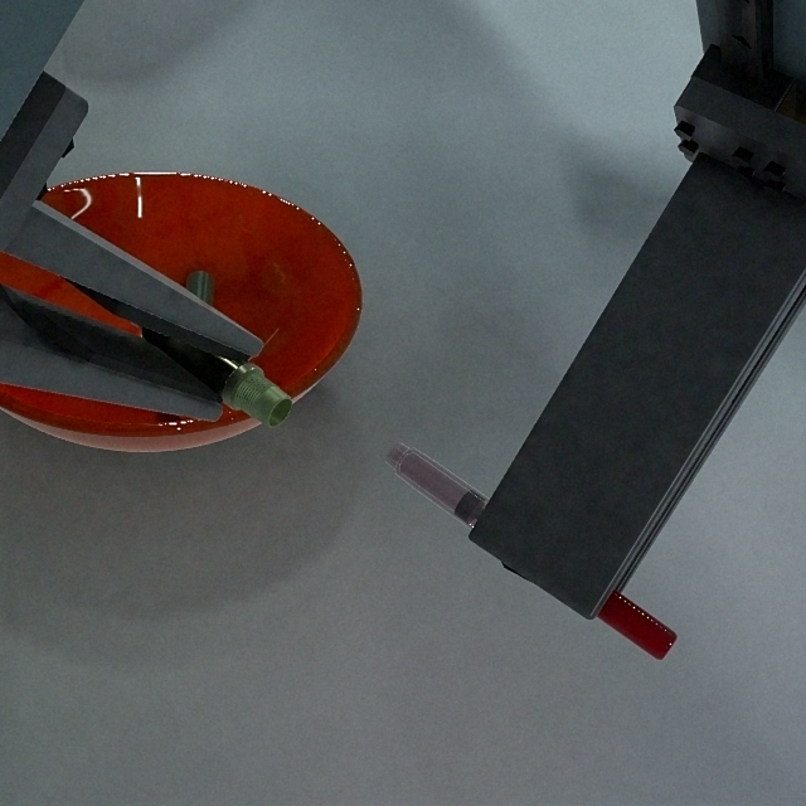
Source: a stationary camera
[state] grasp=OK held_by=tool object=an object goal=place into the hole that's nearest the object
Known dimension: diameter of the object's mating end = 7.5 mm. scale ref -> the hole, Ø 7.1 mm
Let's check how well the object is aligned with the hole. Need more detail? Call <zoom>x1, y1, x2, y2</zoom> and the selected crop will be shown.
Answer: <zoom>180, 200, 540, 560</zoom>
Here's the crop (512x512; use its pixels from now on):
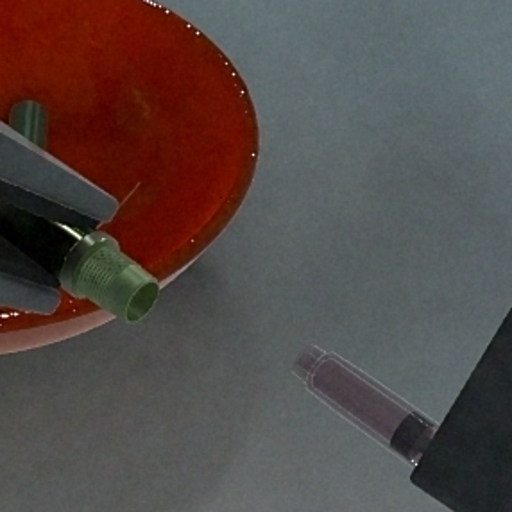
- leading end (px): (302, 358)
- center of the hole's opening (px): (142, 301)
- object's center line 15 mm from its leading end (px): (378, 412)
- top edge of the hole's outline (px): (155, 283)
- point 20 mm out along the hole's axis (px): (237, 369)
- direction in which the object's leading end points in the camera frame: [-0.77, -0.52, 0.37]
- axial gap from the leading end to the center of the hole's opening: 25.3 mm
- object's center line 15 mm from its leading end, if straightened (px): (378, 411)
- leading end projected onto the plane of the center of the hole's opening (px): (183, 275)
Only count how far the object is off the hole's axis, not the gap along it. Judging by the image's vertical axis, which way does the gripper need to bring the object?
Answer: Down
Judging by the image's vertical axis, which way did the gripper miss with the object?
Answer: Up
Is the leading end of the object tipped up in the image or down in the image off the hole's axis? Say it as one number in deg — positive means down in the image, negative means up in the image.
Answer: -0.6
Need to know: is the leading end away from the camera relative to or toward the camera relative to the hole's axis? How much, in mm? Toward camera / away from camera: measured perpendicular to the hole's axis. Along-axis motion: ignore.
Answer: away, 6.3 mm
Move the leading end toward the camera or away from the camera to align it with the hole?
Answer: toward
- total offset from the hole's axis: 9.5 mm
